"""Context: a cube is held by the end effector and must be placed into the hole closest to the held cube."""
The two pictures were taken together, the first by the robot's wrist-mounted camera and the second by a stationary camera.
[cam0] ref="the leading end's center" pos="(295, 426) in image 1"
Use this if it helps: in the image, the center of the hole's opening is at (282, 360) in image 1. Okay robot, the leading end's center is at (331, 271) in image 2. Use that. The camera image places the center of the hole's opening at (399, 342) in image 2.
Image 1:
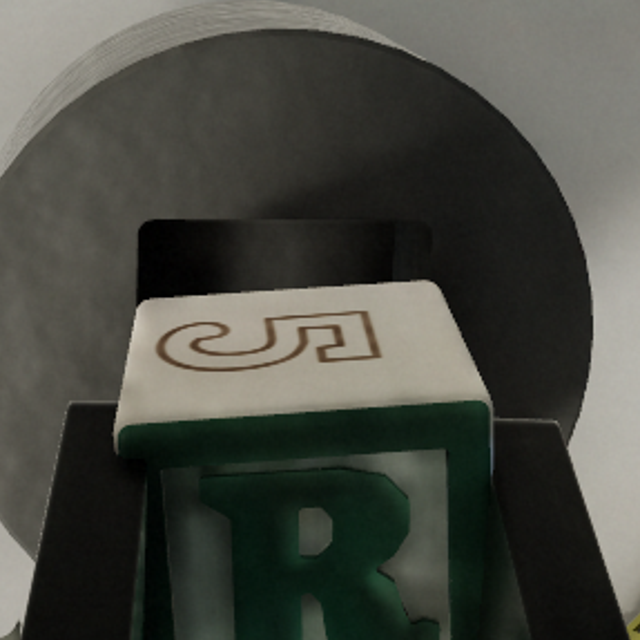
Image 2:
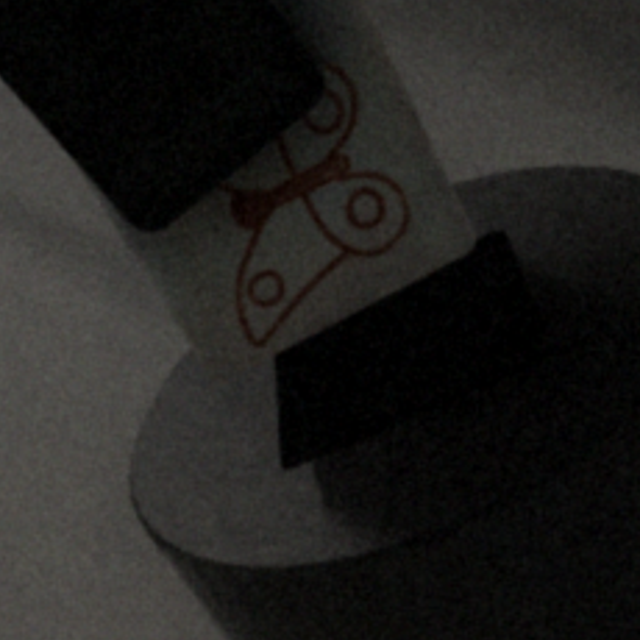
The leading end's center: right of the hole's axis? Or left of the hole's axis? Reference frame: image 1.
Left
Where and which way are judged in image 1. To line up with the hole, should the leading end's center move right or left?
Right
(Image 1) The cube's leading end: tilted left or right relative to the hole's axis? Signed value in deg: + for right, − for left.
5.9
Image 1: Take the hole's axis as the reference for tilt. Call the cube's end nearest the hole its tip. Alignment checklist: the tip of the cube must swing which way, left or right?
left
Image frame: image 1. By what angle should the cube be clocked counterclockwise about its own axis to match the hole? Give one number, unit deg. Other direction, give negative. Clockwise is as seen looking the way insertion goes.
-5.4
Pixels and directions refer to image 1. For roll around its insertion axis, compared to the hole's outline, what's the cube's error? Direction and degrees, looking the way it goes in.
Counterclockwise 5.4°
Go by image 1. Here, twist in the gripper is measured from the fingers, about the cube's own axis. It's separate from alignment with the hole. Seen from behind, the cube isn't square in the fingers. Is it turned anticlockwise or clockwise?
anticlockwise
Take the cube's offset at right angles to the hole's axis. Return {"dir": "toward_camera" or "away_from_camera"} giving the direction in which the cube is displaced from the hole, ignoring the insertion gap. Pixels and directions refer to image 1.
{"dir": "away_from_camera"}
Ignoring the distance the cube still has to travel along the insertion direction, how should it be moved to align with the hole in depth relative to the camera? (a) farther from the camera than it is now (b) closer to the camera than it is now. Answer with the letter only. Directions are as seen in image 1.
b
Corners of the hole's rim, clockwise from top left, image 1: (135, 219), (432, 220), (416, 488), (134, 496)
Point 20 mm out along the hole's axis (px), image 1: (308, 428)
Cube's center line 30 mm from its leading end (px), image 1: (309, 574)
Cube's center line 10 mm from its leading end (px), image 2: (287, 191)
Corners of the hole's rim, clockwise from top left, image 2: (273, 330), (504, 225), (555, 357), (280, 475)
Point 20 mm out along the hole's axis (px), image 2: (323, 191)
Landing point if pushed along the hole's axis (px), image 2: (374, 353)
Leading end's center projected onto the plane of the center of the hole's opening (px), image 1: (281, 387)
